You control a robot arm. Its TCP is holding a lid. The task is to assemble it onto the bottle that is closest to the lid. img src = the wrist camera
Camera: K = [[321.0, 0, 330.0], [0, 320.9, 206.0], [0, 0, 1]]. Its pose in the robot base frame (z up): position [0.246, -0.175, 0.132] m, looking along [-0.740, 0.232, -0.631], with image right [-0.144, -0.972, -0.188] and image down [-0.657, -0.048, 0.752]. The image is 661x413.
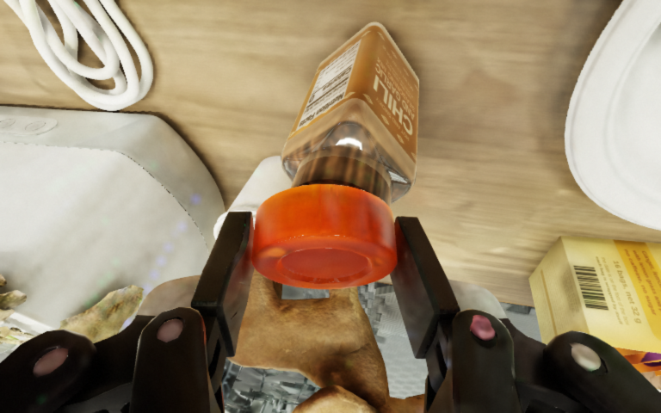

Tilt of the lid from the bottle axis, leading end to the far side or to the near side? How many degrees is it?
Near side, 7 degrees
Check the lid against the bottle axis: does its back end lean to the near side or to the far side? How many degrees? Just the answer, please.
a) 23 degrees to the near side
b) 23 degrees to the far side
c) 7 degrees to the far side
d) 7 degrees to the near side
c
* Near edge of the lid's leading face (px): (335, 183)
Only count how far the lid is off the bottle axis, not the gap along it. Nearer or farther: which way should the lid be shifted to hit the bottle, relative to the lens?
Farther
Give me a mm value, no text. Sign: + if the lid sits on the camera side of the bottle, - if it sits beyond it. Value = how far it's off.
5.8
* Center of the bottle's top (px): (336, 216)
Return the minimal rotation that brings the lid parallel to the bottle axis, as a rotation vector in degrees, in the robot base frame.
[-10, 10, 0]
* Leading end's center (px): (324, 223)
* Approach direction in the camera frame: [0.19, -0.75, 0.63]
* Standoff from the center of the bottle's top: 8.2 mm
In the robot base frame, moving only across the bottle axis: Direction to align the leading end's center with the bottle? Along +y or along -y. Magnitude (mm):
-y, 1.4 mm
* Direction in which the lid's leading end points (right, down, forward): [0.00, -0.85, 0.53]
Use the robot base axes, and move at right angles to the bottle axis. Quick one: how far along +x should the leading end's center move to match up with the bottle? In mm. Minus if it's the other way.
-6.4
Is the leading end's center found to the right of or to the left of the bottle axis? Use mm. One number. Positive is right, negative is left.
-3.2
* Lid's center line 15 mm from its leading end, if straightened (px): (314, 263)
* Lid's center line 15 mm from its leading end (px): (324, 267)
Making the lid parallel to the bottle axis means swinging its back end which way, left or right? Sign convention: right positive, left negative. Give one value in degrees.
-12
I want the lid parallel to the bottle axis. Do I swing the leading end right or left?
Right
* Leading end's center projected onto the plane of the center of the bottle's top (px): (329, 204)
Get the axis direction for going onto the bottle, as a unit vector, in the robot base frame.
[0.00, 0.00, -1.00]
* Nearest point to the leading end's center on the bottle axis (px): (331, 235)
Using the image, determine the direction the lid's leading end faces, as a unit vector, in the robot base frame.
[0.17, 0.17, -0.97]
